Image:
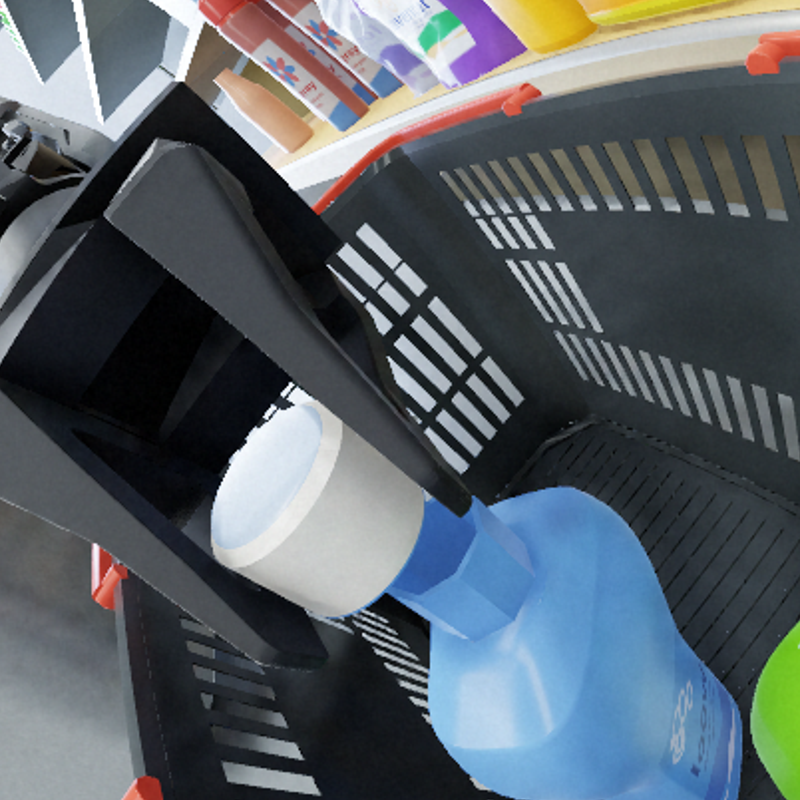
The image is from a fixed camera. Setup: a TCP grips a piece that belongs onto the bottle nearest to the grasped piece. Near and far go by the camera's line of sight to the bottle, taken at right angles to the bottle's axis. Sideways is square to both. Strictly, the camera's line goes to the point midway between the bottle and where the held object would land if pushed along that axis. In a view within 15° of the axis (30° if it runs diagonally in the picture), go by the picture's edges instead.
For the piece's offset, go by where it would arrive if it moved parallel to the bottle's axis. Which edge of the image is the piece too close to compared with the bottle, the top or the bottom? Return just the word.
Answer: bottom

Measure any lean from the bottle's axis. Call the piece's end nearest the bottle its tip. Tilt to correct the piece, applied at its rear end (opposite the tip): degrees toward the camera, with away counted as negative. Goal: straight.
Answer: -4.0°

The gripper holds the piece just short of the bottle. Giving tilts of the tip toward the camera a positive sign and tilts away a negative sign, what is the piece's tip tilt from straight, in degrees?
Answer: -4.0°
